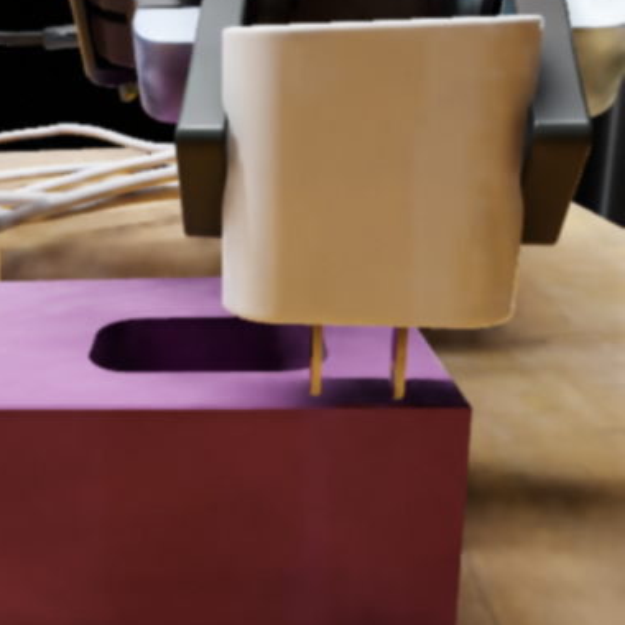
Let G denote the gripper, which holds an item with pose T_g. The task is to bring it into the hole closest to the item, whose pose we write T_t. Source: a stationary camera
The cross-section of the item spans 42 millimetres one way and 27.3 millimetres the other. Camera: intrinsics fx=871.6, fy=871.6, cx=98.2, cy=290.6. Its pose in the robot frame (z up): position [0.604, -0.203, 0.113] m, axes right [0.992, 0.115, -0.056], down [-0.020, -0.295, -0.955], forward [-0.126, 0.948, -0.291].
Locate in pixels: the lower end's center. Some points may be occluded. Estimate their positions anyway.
[354, 393]
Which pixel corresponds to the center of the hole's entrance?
[206, 342]
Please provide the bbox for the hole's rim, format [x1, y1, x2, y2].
[89, 316, 328, 372]
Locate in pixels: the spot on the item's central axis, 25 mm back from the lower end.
[362, 243]
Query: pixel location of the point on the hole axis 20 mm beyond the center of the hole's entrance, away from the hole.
[204, 245]
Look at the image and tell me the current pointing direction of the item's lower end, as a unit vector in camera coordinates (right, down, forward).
[0.04, 0.96, 0.29]
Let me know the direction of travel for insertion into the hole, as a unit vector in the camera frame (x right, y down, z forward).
[0.06, 0.96, 0.29]
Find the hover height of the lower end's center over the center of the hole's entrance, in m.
0.0024
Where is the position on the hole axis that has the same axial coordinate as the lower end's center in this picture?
[206, 331]
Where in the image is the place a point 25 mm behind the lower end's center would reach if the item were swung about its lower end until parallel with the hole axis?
[359, 243]
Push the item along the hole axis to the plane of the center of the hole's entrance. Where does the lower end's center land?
[354, 406]
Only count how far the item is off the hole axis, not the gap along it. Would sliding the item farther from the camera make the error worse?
No
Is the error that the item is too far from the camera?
No
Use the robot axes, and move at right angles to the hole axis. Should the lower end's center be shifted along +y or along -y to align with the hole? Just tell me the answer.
+y
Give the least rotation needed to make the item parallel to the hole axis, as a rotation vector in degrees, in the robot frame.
[0, -1, 0]
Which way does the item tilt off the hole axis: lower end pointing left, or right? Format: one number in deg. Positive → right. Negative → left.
-1
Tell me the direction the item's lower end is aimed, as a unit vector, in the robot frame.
[-0.02, 0.00, -1.00]
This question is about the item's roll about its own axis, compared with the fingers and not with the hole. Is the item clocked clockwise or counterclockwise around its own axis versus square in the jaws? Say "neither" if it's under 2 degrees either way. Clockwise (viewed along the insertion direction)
counterclockwise
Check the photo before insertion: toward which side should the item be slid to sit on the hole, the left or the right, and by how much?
The left, 26.0 mm
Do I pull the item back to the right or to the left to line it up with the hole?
left
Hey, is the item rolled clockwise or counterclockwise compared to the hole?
clockwise
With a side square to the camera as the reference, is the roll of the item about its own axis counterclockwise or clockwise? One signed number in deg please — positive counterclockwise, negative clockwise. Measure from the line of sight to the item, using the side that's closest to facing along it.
5
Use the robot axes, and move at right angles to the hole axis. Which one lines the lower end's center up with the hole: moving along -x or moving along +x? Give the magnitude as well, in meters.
0.0238 m -x
